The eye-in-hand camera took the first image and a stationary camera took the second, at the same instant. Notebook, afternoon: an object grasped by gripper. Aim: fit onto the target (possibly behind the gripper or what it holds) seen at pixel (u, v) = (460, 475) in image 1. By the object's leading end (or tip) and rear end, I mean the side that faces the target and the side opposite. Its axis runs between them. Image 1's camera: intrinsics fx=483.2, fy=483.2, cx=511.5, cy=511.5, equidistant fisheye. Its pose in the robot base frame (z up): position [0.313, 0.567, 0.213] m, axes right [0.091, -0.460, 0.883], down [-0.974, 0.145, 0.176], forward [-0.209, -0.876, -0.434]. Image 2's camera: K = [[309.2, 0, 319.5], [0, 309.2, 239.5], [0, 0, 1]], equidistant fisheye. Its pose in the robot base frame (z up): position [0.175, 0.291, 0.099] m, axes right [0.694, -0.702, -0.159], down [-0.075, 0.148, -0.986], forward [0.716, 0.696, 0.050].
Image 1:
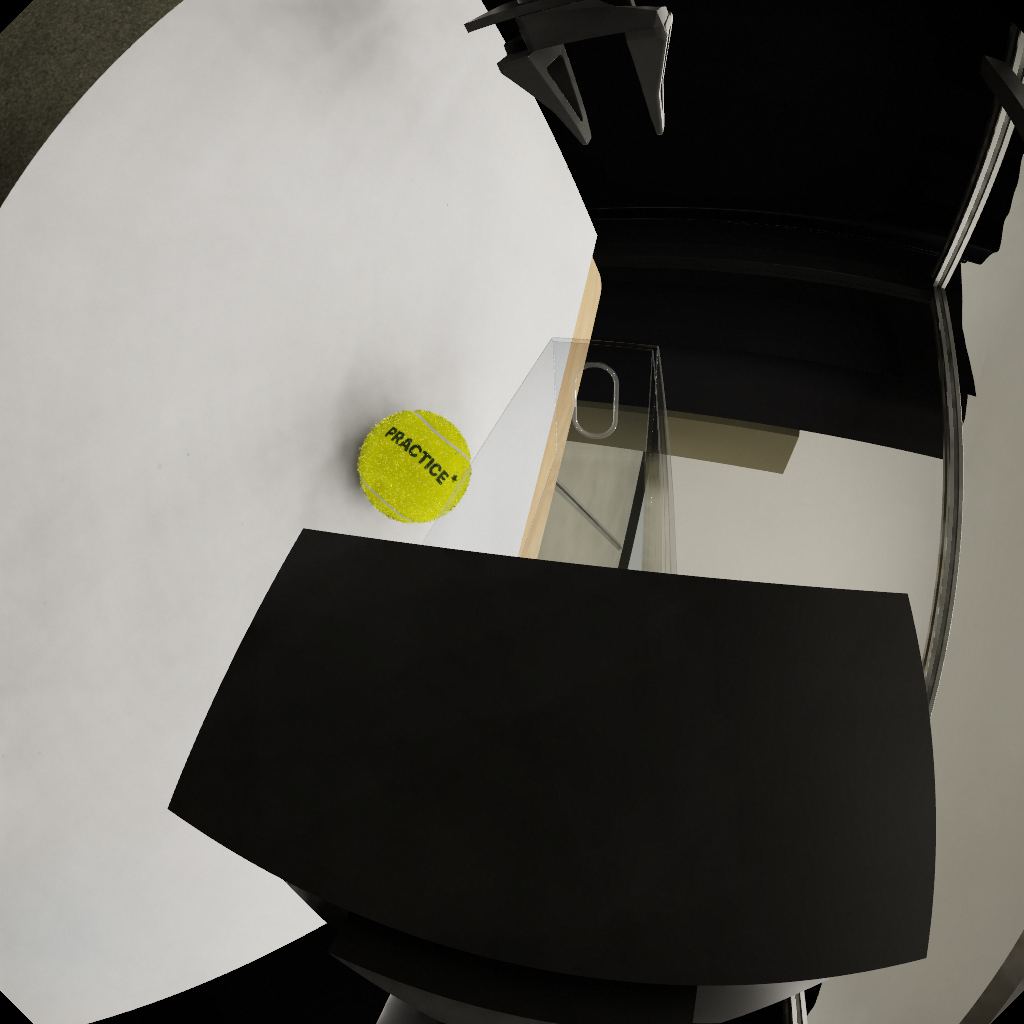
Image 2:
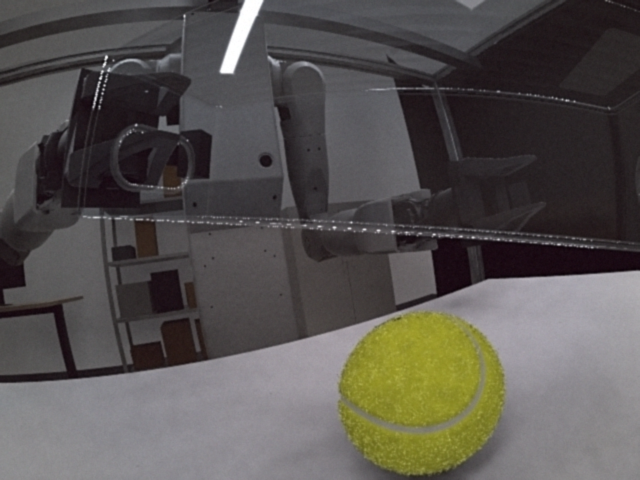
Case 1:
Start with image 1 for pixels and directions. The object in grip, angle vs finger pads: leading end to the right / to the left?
Left
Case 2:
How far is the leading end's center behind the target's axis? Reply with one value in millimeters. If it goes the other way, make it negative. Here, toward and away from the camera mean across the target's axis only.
+2.2
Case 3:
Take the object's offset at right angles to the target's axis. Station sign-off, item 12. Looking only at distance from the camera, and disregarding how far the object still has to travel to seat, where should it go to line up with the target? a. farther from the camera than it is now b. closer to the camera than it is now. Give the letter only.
b
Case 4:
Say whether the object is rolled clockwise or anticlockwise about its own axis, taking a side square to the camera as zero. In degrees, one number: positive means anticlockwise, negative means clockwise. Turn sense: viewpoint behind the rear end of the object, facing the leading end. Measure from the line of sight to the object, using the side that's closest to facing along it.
+33
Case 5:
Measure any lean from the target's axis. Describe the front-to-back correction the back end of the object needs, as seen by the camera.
Leaning toward the camera
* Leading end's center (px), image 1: (515, 489)
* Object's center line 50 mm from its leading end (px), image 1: (611, 496)
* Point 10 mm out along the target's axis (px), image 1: (476, 477)
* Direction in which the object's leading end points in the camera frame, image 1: [-0.97, -0.09, 0.23]
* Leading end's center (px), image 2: (400, 228)
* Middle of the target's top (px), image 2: (412, 316)
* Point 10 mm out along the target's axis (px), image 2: (409, 290)
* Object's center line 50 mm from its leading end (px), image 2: (402, 95)
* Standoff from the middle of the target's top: 33.0 mm
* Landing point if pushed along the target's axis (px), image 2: (413, 319)
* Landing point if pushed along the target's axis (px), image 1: (462, 479)
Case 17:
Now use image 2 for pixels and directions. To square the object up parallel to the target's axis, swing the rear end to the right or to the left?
Left
